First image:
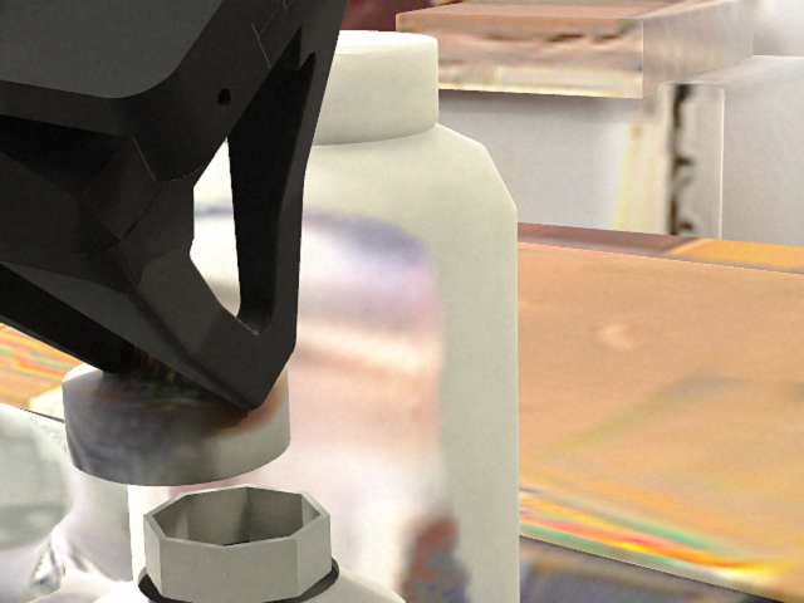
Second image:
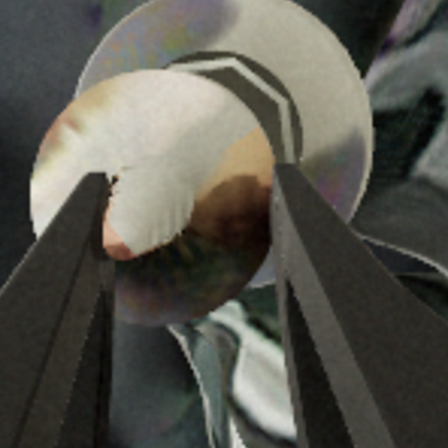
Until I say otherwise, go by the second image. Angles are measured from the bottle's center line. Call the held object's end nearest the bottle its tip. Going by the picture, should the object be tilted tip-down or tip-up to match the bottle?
tip-down
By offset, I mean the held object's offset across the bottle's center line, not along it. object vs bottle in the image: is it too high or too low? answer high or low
low
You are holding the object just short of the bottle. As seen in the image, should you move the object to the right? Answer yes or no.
Yes
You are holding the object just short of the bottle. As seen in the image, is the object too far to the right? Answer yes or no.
No
